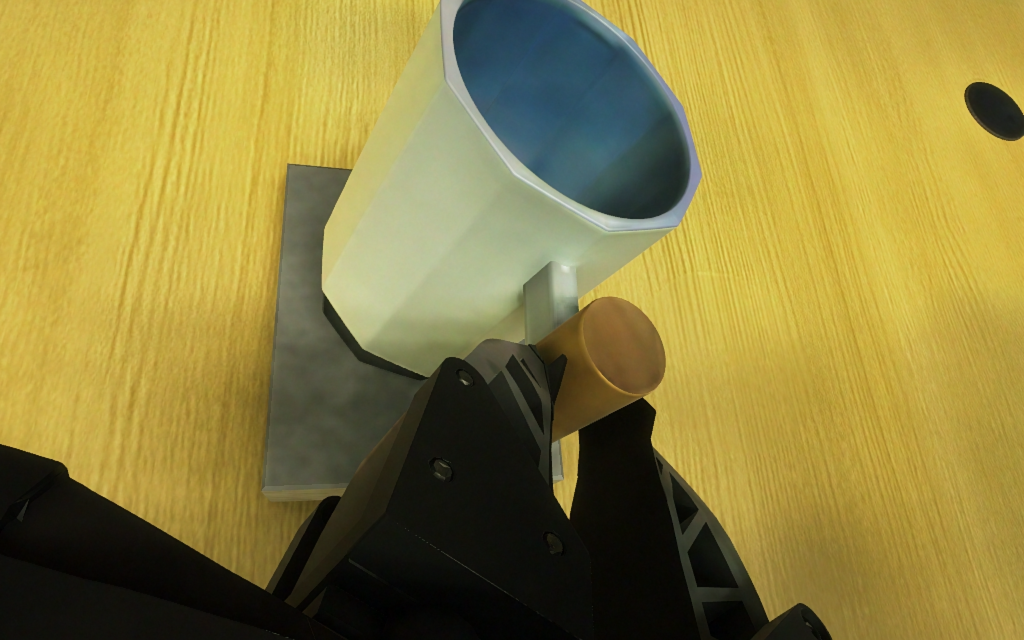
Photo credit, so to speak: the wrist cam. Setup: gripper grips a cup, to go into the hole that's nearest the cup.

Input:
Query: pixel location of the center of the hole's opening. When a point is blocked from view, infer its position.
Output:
(419, 288)
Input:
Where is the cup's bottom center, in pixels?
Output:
(424, 278)
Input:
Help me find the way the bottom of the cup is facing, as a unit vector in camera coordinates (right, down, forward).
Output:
[-0.51, 0.41, 0.76]
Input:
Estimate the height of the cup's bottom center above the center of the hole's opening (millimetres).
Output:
37.0
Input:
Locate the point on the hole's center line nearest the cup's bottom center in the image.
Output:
(430, 248)
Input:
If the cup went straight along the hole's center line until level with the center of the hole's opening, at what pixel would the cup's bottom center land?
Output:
(413, 315)
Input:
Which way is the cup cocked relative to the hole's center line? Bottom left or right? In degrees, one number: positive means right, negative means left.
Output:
-15
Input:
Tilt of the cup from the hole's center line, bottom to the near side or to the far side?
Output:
near side
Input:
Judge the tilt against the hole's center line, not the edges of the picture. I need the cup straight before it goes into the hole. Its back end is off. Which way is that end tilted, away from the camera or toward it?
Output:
Away from the camera.
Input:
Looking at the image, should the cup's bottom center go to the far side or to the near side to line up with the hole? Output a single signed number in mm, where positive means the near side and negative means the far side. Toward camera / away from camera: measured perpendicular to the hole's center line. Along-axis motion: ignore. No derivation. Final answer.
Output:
-13.7
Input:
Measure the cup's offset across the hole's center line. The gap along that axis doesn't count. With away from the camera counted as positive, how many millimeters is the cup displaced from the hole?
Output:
-13.7 mm
